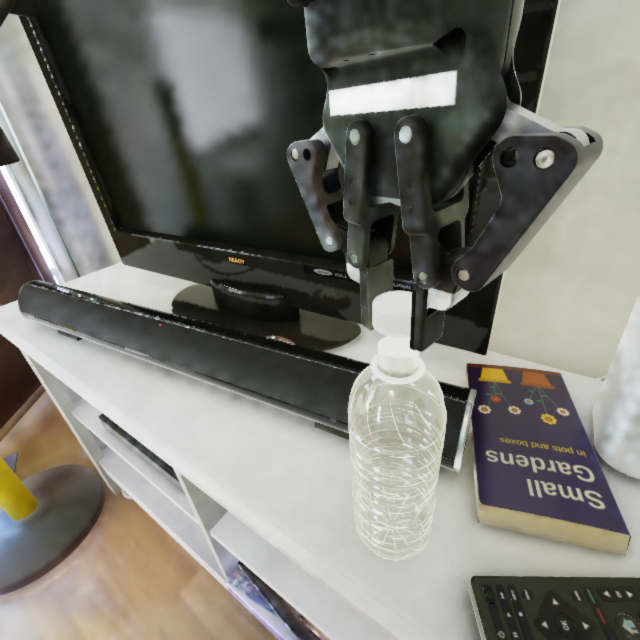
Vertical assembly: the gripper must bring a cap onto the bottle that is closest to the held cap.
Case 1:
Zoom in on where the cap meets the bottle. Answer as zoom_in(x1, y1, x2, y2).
zoom_in(340, 280, 440, 380)
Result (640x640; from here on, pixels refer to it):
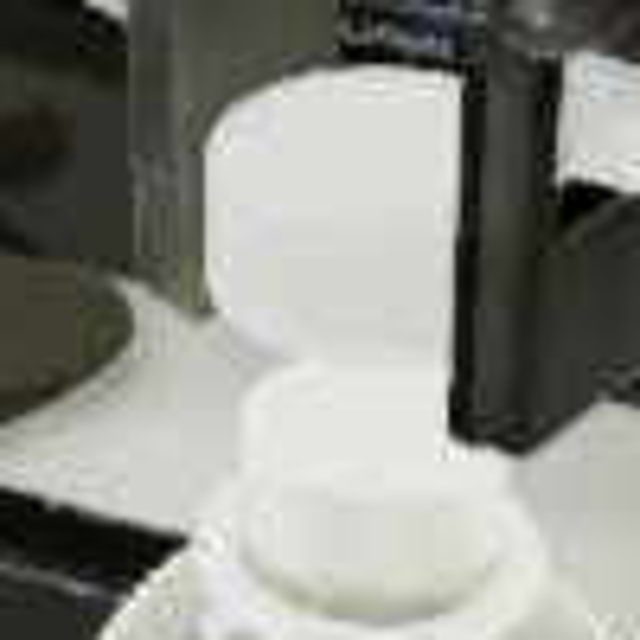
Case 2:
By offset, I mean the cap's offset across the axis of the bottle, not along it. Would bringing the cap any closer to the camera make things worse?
Yes
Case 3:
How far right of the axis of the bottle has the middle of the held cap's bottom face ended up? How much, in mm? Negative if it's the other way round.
-0.1
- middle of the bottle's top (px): (372, 420)
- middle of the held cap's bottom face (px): (376, 277)
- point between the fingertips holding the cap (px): (392, 335)
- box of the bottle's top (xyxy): [239, 348, 509, 501]
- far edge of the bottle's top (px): (375, 347)
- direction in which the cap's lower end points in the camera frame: [0.09, 0.85, 0.52]
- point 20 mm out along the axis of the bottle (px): (379, 231)
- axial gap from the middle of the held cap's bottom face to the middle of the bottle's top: 16.7 mm
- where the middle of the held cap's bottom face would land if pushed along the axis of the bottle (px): (370, 435)
